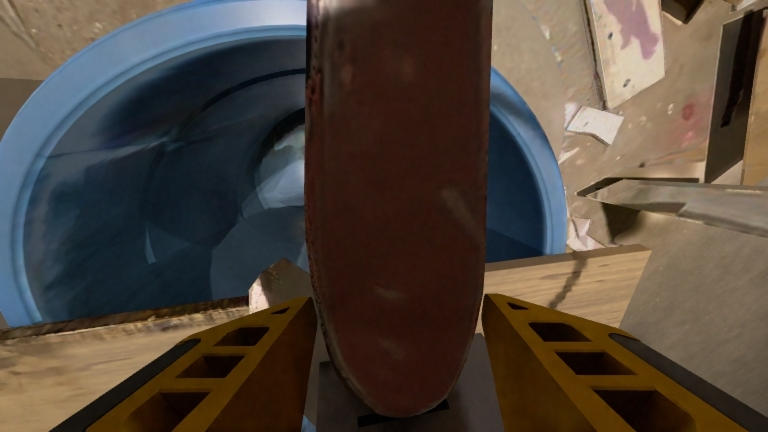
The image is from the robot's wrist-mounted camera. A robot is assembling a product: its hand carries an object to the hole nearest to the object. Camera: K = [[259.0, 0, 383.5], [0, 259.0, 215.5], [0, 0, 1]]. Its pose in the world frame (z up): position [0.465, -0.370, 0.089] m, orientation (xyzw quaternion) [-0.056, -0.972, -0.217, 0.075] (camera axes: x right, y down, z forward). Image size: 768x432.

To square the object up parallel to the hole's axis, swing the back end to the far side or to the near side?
far side
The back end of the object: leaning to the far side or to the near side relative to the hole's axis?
near side
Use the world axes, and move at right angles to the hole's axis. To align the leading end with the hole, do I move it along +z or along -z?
-z
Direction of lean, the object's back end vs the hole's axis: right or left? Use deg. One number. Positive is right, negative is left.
0
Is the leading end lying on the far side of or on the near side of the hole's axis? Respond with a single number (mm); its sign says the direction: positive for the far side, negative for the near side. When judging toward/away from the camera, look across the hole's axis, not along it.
-1.9
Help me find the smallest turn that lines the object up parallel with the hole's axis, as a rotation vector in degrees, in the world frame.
[4, 0, -1]
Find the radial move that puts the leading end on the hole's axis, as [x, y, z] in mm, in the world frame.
[-3.6, 0.2, -0.9]
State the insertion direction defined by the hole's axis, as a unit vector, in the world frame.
[0.07, 1.00, 0.00]
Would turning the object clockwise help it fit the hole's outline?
No.
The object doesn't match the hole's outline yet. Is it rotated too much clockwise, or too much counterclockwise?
It's rotated too much clockwise.
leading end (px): (397, 414)
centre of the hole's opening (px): (403, 412)
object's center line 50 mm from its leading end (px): (397, 352)
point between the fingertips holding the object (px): (397, 303)
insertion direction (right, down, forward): [0.01, 0.91, 0.42]
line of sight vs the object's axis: 24°
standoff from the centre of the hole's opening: 1.5 mm
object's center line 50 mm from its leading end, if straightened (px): (398, 344)
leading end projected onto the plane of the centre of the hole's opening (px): (397, 416)
